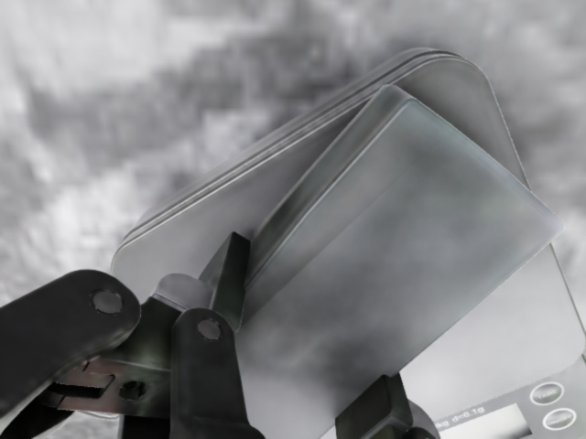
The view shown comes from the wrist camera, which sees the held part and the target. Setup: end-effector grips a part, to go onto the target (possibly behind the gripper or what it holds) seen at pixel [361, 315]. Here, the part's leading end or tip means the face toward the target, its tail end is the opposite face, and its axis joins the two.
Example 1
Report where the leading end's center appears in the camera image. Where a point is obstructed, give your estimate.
(302, 283)
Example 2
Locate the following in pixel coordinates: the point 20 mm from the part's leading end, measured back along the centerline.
(305, 324)
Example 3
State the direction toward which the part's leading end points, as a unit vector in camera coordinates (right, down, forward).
[-0.01, -0.43, 0.90]
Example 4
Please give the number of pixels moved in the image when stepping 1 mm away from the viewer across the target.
2.3
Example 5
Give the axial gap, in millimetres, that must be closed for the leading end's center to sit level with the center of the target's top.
1 mm
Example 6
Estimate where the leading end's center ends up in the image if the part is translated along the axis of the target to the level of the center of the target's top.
(302, 280)
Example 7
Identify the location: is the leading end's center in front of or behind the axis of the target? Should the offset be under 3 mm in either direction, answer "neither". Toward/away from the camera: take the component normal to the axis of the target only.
in front
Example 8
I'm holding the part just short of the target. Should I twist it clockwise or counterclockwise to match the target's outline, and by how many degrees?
Clockwise, 21 degrees.
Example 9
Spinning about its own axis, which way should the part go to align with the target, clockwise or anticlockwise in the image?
It should go clockwise.
